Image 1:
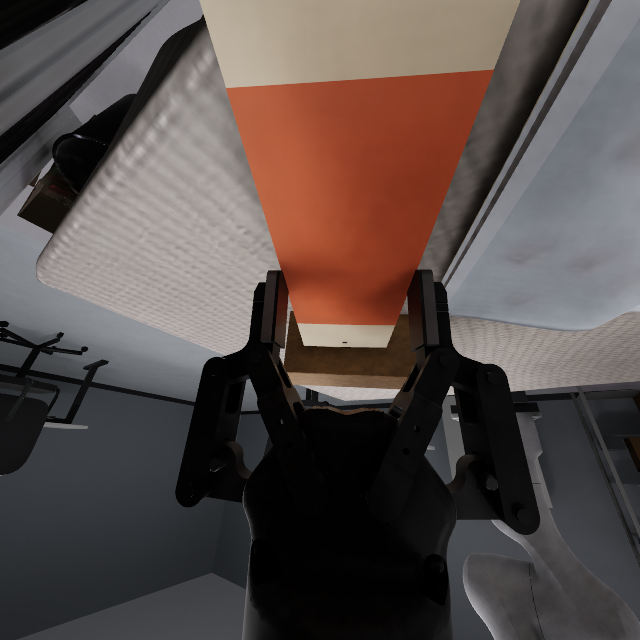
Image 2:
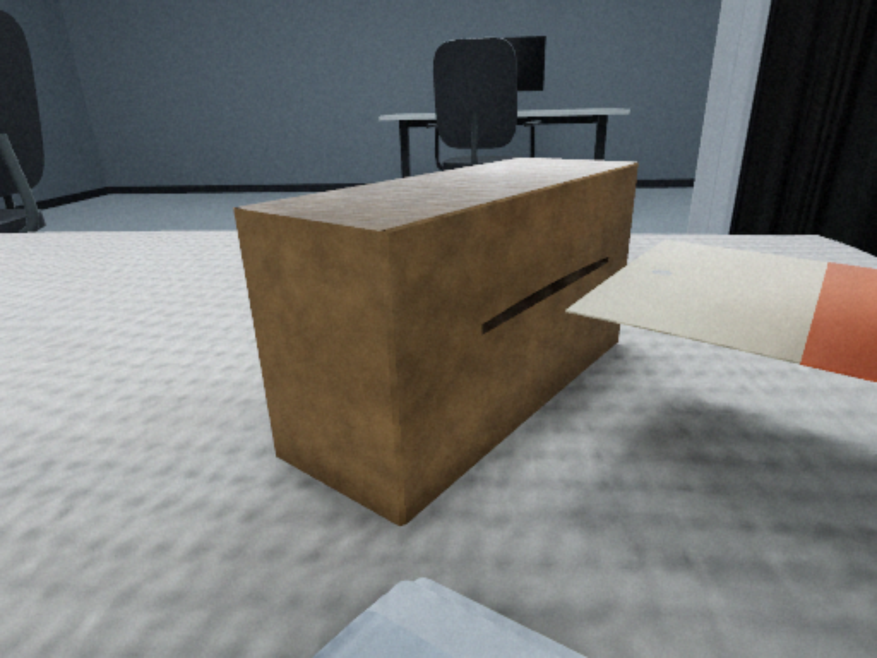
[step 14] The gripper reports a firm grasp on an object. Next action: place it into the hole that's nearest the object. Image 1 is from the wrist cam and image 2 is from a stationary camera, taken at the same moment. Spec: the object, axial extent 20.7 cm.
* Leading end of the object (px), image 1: [344, 346]
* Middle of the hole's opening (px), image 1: [344, 345]
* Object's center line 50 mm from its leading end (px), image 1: [345, 315]
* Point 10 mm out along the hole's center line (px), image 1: [345, 341]
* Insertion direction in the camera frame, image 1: [0.04, 0.47, 0.88]
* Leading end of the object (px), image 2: [625, 268]
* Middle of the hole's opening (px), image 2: [556, 286]
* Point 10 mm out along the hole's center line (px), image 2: [592, 293]
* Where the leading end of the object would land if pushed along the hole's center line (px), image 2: [559, 257]
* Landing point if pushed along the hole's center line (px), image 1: [343, 353]
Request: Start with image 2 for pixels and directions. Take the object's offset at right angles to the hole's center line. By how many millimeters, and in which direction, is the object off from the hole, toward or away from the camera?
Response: 1.8 mm toward the camera
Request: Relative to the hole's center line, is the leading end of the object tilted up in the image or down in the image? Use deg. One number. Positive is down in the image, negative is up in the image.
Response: -1.3
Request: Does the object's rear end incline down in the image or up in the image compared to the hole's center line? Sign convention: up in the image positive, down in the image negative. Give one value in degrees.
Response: -1.3
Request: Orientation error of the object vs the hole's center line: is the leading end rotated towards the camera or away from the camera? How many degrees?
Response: Towards, 2.4°
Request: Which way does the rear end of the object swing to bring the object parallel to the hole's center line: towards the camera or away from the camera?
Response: Towards
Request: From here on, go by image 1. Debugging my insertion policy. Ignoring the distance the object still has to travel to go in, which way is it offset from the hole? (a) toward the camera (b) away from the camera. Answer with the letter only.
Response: a
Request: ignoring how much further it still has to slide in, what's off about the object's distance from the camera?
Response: it's too close
